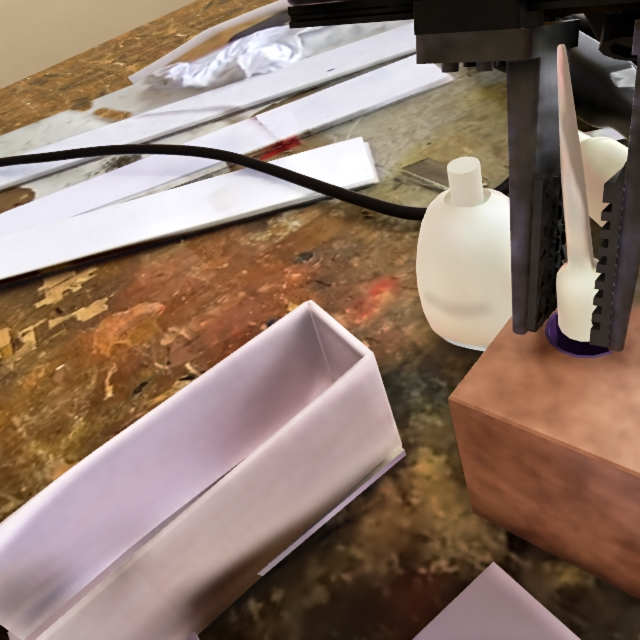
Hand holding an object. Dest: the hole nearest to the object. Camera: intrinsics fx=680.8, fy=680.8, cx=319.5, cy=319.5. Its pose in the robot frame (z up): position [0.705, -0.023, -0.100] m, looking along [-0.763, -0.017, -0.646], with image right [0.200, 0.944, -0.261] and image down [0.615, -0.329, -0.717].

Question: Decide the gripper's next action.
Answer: Swing the object's top 3 degrees right and 5 degrees away from the camera, pivoting on its leading end. Then slide it straight in.
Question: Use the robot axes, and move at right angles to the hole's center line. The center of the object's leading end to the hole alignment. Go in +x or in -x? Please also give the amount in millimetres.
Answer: -x, 0.1 mm
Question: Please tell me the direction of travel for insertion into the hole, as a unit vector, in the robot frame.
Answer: [0.00, 0.00, -1.00]
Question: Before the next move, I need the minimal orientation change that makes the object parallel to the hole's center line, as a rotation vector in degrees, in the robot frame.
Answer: [-5, -3, 0]
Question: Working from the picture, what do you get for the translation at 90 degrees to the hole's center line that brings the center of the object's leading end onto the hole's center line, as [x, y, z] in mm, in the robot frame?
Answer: [-0.1, -0.1, 0.0]
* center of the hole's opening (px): (586, 329)
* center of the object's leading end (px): (586, 320)
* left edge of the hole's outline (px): (548, 329)
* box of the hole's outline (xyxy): [548, 304, 625, 355]
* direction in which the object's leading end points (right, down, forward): [0.33, 0.65, 0.68]
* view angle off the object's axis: 41 degrees
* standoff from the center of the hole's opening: 3.1 mm
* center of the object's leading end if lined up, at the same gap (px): (586, 320)
